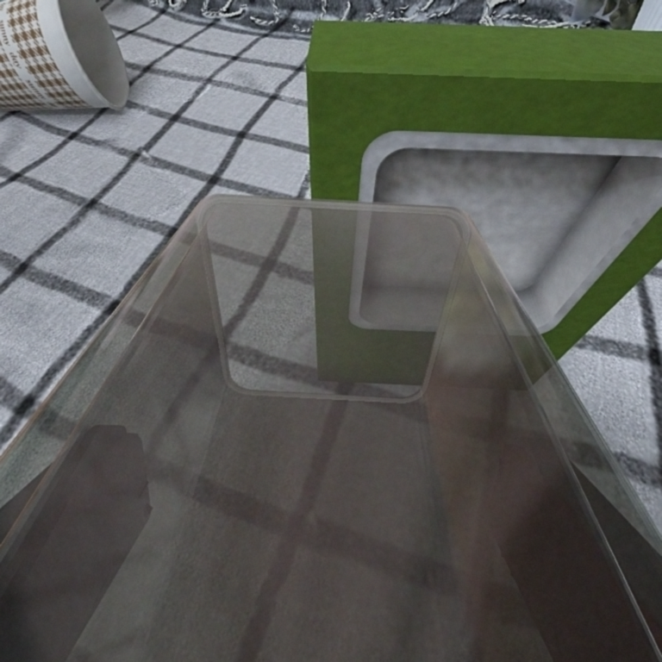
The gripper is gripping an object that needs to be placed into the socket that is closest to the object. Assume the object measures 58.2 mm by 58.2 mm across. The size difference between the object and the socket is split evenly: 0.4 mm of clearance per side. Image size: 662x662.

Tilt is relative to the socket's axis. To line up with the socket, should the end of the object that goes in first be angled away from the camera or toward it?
toward
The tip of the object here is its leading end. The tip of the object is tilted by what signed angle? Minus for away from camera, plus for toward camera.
-18°
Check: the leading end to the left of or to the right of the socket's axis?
left
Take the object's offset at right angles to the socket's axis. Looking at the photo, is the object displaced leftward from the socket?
Yes
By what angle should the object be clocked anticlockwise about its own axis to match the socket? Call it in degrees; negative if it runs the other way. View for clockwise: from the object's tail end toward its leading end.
1
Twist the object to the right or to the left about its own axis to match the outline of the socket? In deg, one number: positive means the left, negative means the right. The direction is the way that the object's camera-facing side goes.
1
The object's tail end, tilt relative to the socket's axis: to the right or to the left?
right
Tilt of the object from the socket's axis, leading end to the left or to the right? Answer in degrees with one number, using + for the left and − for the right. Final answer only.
5
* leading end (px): (329, 317)
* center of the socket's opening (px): (480, 261)
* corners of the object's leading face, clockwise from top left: (190, 191), (479, 206), (423, 403), (226, 392)
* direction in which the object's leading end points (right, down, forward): [0.03, -0.60, 0.80]
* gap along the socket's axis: 15.9 mm
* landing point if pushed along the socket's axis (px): (332, 270)
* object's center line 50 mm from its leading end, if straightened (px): (315, 549)
